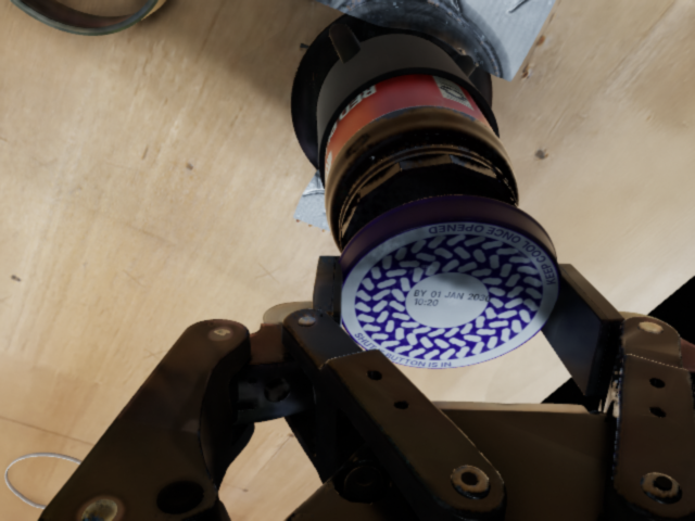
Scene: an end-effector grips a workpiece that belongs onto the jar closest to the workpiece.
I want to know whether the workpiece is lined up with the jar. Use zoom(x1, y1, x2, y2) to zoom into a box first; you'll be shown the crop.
zoom(280, 60, 640, 420)
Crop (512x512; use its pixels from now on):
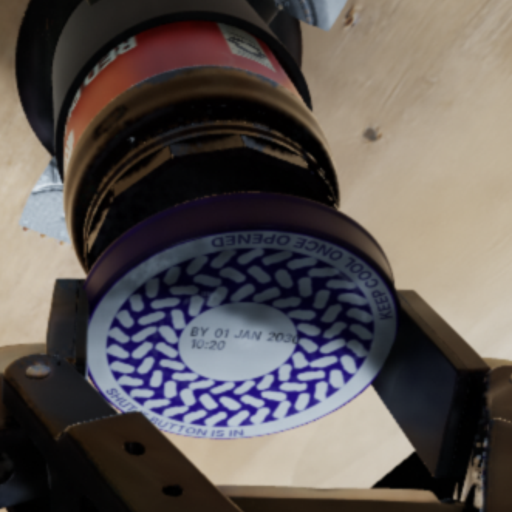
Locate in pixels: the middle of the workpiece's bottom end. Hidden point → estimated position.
x=232, y=314
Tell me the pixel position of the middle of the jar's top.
x=216, y=264
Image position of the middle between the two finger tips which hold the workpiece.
x=225, y=315
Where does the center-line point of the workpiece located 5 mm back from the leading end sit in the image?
x=235, y=332
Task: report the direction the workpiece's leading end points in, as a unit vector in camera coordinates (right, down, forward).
[0.01, -0.69, 0.72]
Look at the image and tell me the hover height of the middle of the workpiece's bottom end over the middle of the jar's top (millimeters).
18.3 mm
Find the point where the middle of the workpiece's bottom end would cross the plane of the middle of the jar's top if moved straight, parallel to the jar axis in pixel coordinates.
x=218, y=267
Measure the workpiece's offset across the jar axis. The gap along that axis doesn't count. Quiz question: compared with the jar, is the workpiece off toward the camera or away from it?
Away from it
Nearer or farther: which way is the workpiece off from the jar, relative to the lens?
Farther
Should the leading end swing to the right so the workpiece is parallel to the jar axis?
No
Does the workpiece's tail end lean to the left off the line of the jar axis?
Yes
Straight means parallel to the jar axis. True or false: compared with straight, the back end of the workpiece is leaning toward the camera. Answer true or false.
false
